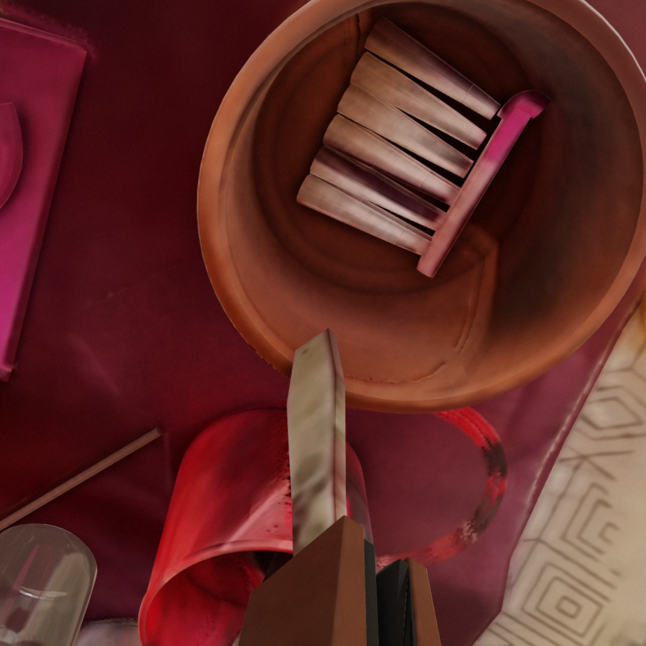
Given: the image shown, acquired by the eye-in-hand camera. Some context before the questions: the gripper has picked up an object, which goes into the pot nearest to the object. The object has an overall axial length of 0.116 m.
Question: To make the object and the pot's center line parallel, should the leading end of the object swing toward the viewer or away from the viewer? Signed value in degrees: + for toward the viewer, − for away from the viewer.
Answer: 0
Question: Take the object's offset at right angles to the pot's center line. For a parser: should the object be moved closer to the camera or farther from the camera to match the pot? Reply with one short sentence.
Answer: It should be moved closer to the camera.
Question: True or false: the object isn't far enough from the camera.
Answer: False
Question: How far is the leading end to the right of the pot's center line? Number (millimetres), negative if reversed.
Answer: -38
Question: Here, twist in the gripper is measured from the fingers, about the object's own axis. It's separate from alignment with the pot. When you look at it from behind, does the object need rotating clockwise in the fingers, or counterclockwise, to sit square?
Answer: counterclockwise
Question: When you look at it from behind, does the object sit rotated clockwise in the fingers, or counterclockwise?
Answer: clockwise
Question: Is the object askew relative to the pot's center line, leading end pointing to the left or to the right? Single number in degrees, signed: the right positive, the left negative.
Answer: +1
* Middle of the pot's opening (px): (426, 223)
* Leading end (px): (315, 343)
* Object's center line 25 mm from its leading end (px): (316, 388)
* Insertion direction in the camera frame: [0.01, -0.48, 0.88]
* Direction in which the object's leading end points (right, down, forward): [0.02, -0.49, 0.87]
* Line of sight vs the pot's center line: 21°
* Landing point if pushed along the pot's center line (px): (315, 337)
